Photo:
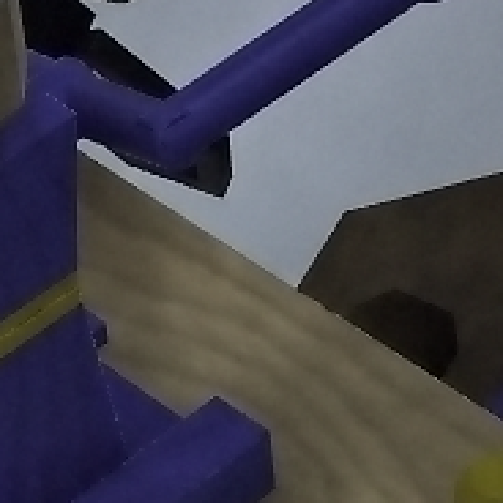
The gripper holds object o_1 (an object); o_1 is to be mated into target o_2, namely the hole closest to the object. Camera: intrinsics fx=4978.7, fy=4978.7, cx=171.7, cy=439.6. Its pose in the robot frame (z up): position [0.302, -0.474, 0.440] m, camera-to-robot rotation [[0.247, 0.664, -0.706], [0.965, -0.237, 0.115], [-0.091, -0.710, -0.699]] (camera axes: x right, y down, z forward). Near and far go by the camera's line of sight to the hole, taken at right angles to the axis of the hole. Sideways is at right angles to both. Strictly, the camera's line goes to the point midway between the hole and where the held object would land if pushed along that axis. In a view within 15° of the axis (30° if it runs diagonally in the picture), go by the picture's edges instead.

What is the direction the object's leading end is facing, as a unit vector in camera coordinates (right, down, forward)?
[0.69, 0.51, 0.51]
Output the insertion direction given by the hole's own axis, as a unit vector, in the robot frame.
[0.00, 0.56, -0.83]
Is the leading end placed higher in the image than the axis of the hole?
Yes
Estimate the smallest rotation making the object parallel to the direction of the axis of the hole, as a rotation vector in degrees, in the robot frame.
[-3, 7, 5]
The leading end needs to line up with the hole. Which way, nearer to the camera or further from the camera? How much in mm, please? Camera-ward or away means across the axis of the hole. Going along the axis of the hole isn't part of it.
Nearer, 6.1 mm
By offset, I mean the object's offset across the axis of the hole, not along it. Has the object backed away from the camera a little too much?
Yes
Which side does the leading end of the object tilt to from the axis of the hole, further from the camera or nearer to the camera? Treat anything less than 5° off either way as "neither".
Nearer
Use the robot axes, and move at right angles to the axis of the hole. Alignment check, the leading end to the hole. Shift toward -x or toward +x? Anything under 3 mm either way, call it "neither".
+x
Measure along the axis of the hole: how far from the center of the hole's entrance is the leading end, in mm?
26.4 mm
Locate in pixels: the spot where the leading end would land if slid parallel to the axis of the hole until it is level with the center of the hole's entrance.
(377, 307)
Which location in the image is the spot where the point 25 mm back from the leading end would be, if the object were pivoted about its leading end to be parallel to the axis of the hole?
(75, 65)
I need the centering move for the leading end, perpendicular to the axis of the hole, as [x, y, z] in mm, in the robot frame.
[6.2, 0.5, 0.3]
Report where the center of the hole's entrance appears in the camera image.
(397, 341)
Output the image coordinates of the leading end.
(227, 186)
